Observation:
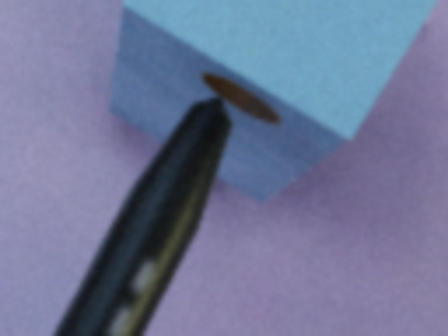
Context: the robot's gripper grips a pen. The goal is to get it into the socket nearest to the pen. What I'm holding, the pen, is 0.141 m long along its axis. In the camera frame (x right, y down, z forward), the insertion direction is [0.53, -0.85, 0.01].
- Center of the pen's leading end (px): (221, 96)
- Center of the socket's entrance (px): (240, 98)
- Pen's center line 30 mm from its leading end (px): (117, 297)
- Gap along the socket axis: 1.4 mm
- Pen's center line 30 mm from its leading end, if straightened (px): (101, 290)
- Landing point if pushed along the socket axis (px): (227, 86)
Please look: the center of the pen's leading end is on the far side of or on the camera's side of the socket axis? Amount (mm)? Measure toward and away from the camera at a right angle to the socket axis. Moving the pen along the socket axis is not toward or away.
Unclear from this view: probably between 10.0 mm to the camera's side and 1.0 mm to the camera's side. I'd look again from closer, or from another side.
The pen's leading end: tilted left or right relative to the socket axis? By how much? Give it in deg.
Left, 4°
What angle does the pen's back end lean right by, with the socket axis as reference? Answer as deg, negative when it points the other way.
4
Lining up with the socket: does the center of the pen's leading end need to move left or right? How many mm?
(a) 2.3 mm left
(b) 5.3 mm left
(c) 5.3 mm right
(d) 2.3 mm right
d
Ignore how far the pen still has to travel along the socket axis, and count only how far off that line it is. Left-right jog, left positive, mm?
-2.3 mm
